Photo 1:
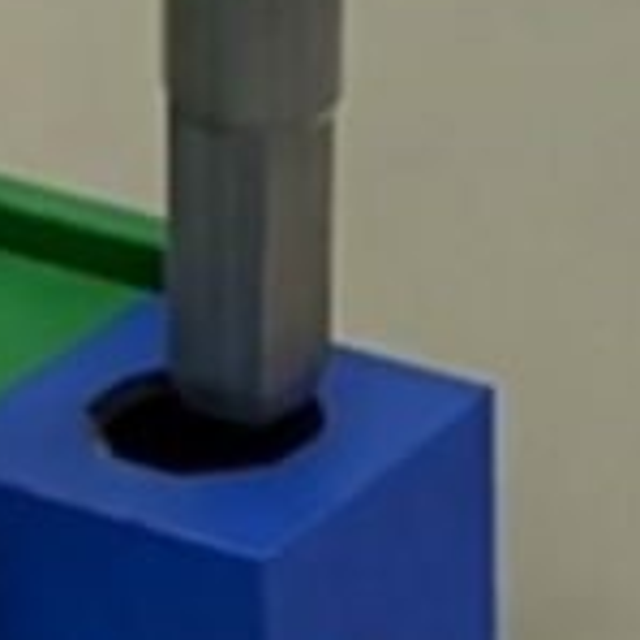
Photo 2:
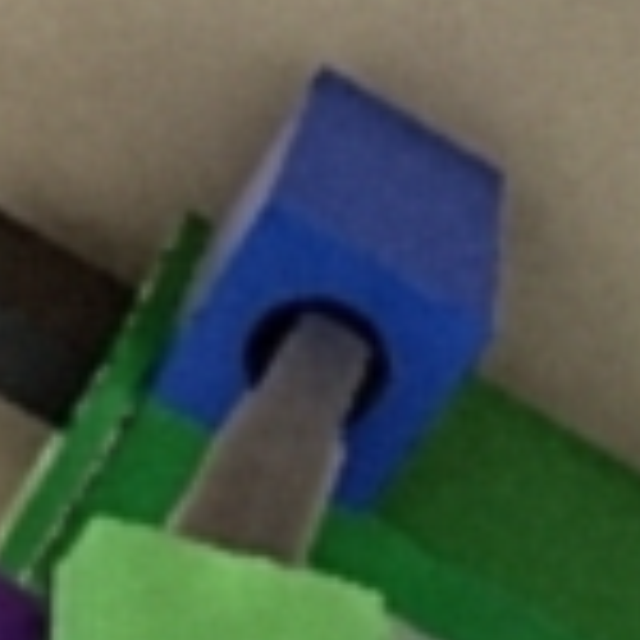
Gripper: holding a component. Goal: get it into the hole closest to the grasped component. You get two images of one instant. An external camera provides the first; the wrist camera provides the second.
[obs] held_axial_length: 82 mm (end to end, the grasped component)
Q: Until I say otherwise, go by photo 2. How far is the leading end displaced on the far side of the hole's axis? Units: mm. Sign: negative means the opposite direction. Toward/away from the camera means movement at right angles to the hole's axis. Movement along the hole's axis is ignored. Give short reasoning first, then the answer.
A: Photo 2: leading end at [325, 346], hole at [316, 364]
Photo 1: leading end at [247, 405], hole at [204, 417]
Let g be the gap along the axis, d the offset away from photo 2's camera, and s the offset to the right in photo 2
s ≈ 0.5 mm
In photo 2 it looks -2.1 mm out along the axis: 0.46 g + 0.89 d = -2.1
In photo 1 it looks 0.7 mm out along the axis: 0.89 g + 0.14 d - 0.43 s = 0.7
Solving: g = 1.5 mm, d = -3.1 mm
Answer: -3.1

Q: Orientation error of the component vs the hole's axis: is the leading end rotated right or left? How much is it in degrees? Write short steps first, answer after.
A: Leading end at [325, 346]
30 mm back along its center line: [265, 480]
If it were straight, that would be at [287, 490]
The difference has a component of 24.4 px left
At about 11.02 px/mm, that's 24.4 / 11.02 = 2.2 mm
Its rear end leans asin(2.2 / 30) = 4° that way, so its leading end points right
Answer: Right, 4°

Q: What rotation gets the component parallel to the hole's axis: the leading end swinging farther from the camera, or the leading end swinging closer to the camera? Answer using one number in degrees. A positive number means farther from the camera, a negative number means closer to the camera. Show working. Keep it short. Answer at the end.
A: If it were straight, the component would be seen about 27° from end-on
It's seen about 26° from end-on
Its rear end leans 27 - 26 = 1° closer to the camera, so its leading end points farther from the camera
Answer: -1
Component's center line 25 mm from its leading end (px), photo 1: [251, 42]
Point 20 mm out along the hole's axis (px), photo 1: [196, 138]
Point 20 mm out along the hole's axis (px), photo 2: [291, 455]
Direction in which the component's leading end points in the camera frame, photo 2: [0.22, -0.36, 0.91]
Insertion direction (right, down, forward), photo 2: [0.15, -0.39, 0.91]
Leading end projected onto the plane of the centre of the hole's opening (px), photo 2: [327, 340]
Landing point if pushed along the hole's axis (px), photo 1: [248, 426]

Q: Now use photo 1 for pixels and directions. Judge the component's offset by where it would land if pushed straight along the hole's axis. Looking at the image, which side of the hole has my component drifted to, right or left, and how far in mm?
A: Right, 2.9 mm

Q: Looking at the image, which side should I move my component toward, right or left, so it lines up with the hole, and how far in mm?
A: Left, 2.9 mm
